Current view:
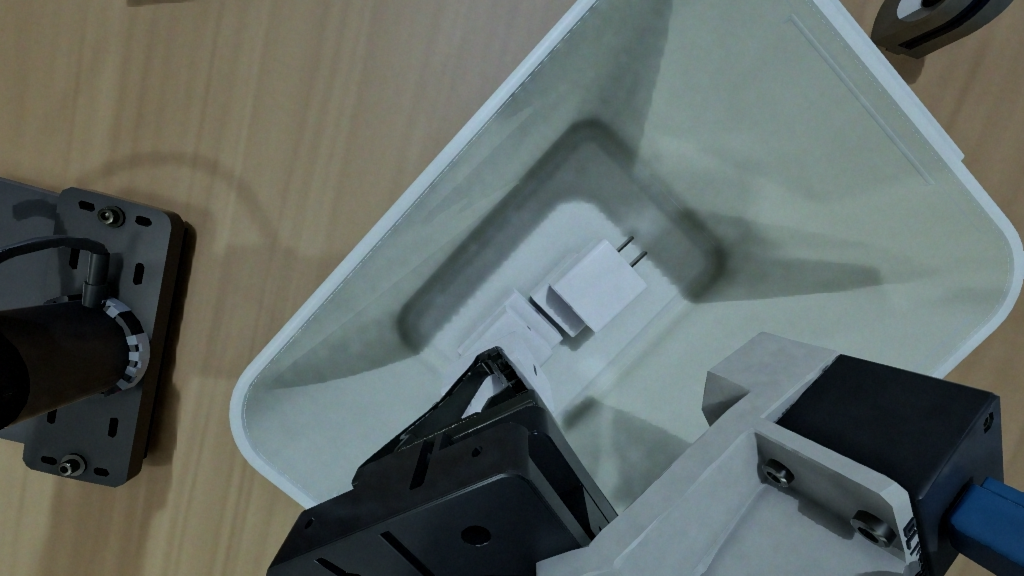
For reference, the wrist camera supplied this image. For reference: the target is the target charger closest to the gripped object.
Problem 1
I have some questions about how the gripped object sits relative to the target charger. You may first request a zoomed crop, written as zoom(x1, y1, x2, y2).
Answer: zoom(360, 270, 570, 480)
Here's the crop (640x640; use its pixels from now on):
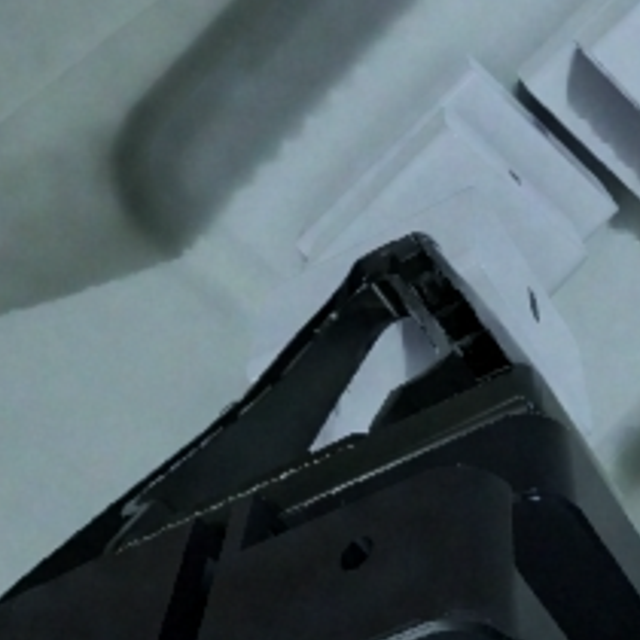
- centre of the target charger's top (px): (445, 270)
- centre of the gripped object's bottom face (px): (425, 314)
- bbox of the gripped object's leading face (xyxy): [268, 179, 577, 435]
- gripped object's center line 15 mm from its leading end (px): (423, 366)
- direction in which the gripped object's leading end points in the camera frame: [-0.02, -0.35, 0.94]
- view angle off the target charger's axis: 18.3 deg
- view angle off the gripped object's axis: 34.3 deg
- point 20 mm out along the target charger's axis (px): (448, 305)
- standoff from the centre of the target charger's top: 19.9 mm
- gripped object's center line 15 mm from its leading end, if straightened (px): (425, 346)
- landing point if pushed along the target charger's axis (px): (424, 277)

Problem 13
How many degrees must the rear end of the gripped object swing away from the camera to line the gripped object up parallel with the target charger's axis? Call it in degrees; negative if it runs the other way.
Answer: -13.7

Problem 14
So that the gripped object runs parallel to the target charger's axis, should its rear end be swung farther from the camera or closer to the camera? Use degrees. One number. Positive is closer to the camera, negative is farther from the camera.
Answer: 13.7

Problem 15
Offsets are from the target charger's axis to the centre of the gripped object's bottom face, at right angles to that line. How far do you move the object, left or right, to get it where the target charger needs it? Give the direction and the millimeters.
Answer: 4.2 mm right

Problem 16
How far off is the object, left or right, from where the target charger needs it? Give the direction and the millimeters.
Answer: 4.2 mm left

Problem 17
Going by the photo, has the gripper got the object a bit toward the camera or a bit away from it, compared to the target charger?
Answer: A bit away from the camera, 1.4 mm.

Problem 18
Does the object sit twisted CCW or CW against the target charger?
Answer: It sits twisted 16.5° CW.

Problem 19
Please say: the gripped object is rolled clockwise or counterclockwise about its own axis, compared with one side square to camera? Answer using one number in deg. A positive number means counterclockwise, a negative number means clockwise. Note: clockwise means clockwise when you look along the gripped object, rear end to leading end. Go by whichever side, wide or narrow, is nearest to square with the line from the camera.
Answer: 31.9
